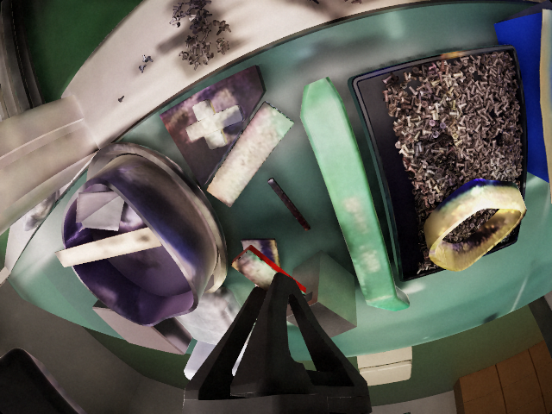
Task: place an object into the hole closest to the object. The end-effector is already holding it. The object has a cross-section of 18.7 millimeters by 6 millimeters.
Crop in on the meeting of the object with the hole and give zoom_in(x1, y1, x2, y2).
zoom_in(230, 230, 350, 350)
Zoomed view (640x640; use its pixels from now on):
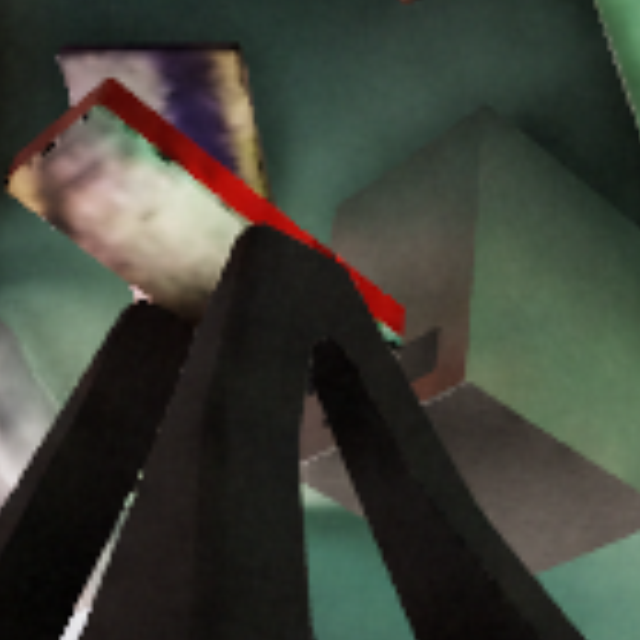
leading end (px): (351,358)
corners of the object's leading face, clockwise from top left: (301,370), (408,308), (405,344), (295,406)
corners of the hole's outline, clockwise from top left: (330,385), (440,325), (435,370), (322,429)
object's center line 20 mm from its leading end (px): (232,270)
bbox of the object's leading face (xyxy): [295, 308, 408, 406]
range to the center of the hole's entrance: 15.9 cm
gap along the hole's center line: 4.1 mm
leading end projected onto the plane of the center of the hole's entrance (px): (375,374)
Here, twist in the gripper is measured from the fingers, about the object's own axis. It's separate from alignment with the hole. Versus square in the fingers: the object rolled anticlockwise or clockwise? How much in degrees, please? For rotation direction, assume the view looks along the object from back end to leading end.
0 deg
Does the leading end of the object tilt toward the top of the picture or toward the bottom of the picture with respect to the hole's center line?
down
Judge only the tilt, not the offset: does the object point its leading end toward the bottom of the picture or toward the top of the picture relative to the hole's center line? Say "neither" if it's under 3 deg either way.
neither
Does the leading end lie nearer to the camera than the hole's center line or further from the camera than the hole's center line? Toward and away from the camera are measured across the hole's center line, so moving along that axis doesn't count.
further
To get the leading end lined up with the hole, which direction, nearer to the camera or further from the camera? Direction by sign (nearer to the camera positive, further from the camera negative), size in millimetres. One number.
1.7
